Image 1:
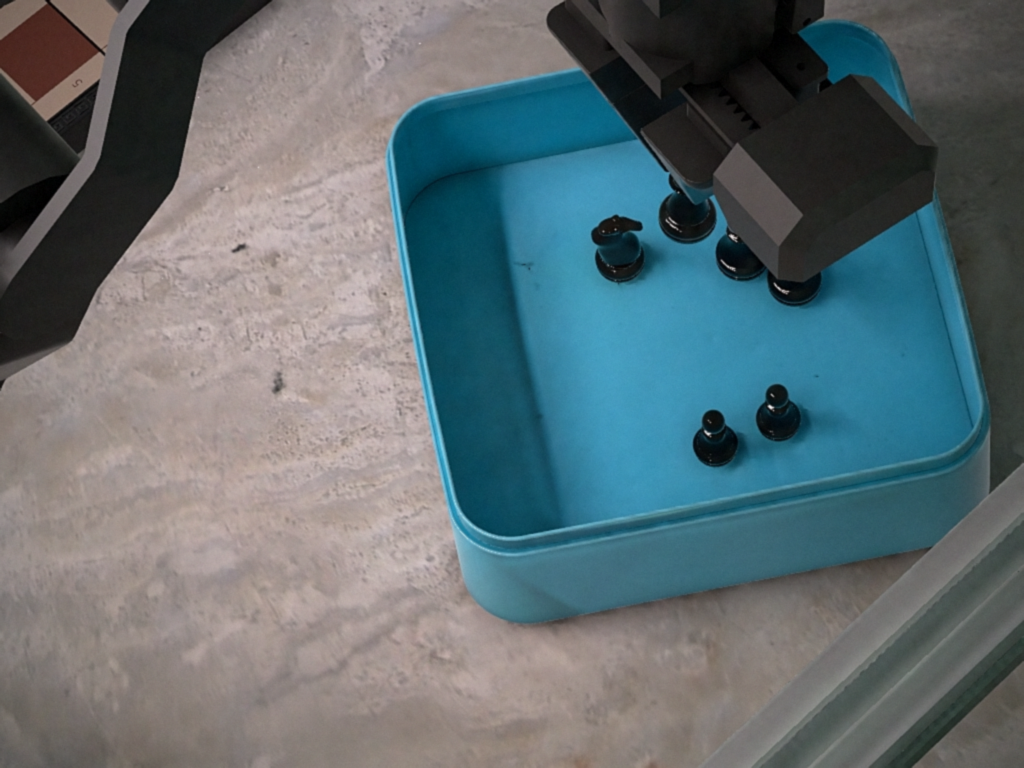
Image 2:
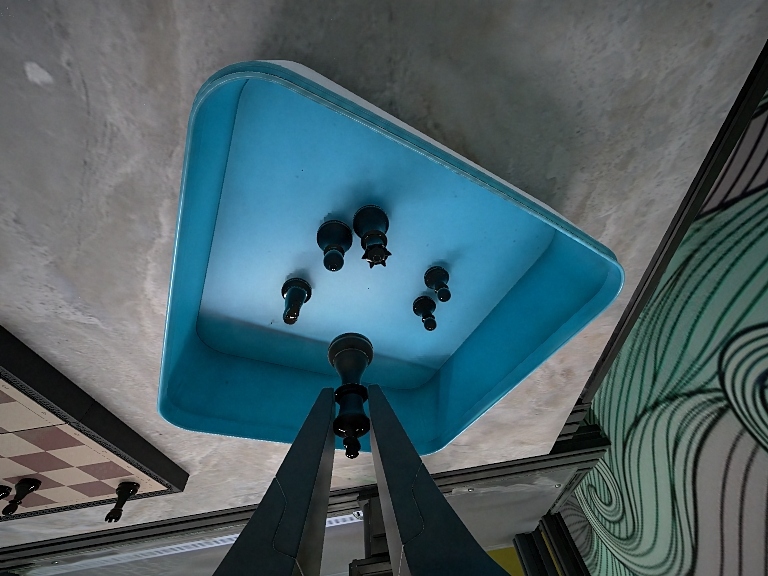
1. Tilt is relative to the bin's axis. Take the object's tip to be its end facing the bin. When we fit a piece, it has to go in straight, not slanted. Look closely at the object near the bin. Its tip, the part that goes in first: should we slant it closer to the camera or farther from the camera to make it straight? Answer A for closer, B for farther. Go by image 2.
A
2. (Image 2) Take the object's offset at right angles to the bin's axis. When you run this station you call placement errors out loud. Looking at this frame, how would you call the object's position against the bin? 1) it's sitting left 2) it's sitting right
1
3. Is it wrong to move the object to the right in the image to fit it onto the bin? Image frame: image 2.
No
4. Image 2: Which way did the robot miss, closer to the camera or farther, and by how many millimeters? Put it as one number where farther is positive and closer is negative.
-13.3 mm
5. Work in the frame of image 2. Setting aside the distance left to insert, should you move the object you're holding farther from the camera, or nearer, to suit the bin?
Farther
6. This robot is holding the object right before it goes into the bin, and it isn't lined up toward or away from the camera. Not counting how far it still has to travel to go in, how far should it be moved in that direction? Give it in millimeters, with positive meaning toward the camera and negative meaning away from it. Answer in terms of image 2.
-13.3 mm
